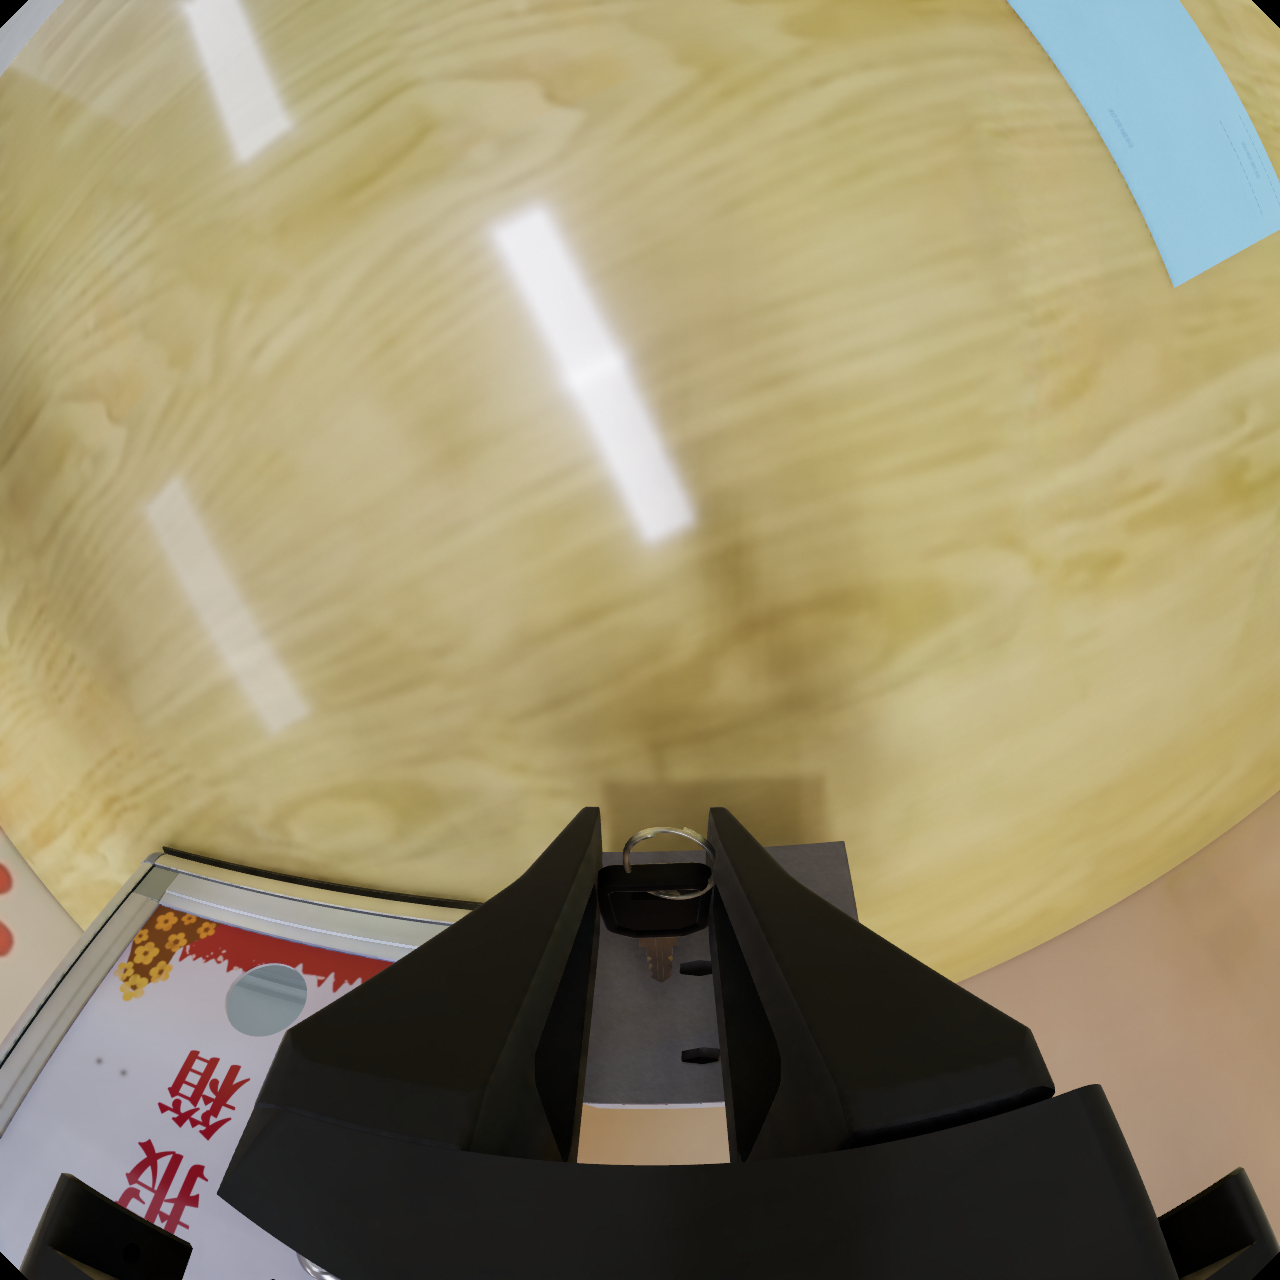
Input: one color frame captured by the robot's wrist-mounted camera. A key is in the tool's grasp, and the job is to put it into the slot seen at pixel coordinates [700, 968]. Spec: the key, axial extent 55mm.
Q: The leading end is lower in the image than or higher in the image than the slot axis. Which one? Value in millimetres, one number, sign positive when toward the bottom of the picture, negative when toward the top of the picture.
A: 5
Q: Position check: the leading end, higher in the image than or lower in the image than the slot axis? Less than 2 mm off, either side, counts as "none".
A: Lower
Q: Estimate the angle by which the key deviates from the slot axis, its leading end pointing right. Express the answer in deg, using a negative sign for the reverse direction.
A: 1
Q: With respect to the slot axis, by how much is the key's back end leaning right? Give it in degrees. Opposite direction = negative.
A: -1
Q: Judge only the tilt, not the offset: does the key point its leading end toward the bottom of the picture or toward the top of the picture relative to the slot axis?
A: Down
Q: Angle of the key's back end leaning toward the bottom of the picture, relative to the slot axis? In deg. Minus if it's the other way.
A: -12
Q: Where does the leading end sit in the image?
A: [661, 980]
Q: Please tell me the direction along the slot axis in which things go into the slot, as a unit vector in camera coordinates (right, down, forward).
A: [0.05, 0.72, 0.70]
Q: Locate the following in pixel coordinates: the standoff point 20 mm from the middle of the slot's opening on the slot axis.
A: [703, 944]
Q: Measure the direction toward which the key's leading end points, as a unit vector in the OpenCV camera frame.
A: [0.06, 0.84, 0.54]
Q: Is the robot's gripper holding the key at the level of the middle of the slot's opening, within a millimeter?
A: No
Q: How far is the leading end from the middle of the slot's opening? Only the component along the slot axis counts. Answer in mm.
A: 7 mm
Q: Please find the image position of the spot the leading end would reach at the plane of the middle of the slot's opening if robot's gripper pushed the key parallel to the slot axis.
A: [662, 986]
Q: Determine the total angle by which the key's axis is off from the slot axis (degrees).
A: 12
